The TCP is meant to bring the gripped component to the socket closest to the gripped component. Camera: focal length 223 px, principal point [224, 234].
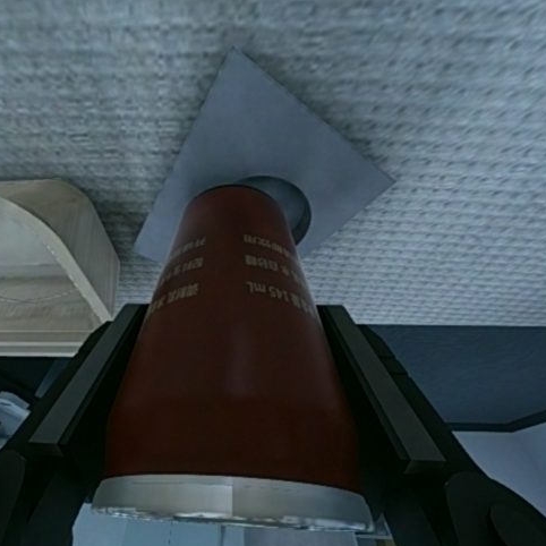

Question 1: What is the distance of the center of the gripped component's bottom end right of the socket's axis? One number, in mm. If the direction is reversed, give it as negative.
-13.2

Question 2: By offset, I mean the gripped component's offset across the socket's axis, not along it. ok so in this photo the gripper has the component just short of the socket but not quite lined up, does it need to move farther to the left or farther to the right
farther to the right

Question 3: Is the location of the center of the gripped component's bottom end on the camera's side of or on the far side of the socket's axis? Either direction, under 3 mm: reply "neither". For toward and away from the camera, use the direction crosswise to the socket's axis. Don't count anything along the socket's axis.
Camera's side

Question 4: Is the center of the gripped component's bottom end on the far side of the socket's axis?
No

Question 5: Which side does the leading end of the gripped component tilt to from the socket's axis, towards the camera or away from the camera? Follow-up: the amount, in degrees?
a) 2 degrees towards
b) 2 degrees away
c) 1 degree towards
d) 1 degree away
b

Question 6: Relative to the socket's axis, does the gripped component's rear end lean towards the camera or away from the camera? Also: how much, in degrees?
2 degrees towards

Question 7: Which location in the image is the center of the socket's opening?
[257, 224]

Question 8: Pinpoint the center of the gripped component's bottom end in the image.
[233, 233]

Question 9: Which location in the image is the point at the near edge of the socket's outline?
[255, 176]

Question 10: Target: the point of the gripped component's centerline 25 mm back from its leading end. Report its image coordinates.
[232, 269]

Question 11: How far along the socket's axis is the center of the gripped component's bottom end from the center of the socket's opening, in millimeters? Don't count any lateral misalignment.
13.7 mm

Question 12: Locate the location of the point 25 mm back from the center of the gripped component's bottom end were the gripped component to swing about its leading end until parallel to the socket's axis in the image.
[233, 271]

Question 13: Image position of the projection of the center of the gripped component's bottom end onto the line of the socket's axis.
[260, 240]

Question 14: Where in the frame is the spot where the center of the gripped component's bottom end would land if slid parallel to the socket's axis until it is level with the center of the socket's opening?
[232, 217]
